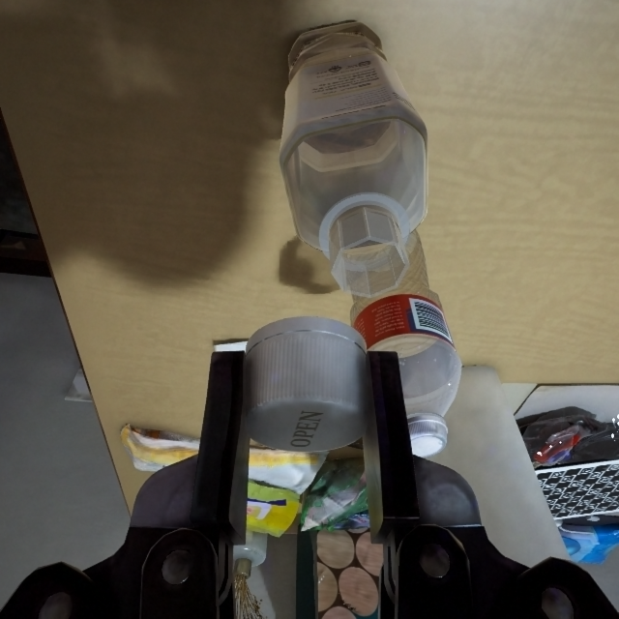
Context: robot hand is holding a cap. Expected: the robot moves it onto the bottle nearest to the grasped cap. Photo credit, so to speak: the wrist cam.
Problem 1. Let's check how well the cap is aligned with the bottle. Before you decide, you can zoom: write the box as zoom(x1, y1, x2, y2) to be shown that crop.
zoom(130, 150, 480, 500)
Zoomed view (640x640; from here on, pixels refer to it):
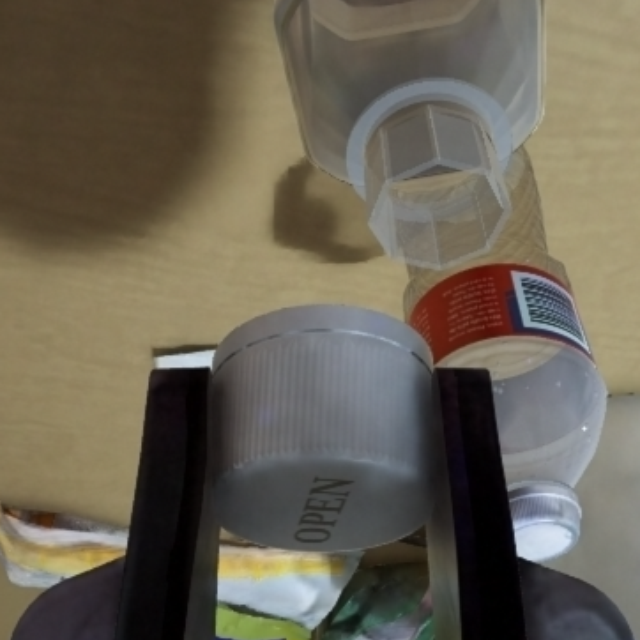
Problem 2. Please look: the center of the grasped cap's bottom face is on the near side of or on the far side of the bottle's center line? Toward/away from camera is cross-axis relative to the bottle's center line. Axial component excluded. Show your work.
Leading end at [322, 369], bottle at [440, 217]
Gap along the axis ≈ 39.4 mm
Pushed straight on, it lands at [322, 201]
Its miss has a component of 26.7 px to the near side
Scale that way ≈ 4.47 px/mm
Offset = 26.7 / 4.47 = 6.0 mm
Answer: near side
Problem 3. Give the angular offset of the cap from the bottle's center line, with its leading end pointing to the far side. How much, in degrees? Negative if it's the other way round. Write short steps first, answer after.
If it were straight, the cap would be seen about 49° from end-on
It's seen about 58° from end-on
Its back end leans 58 - 49 = 9° to the far side, so its leading end points to the near side
Answer: -9
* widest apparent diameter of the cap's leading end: 220 px
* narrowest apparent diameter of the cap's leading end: 118 px
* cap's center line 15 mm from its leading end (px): [322, 467]
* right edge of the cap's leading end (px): [433, 362]
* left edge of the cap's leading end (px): [214, 376]
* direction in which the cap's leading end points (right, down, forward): [0.00, -0.79, 0.61]
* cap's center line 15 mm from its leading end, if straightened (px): [322, 457]
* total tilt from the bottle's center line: 9°
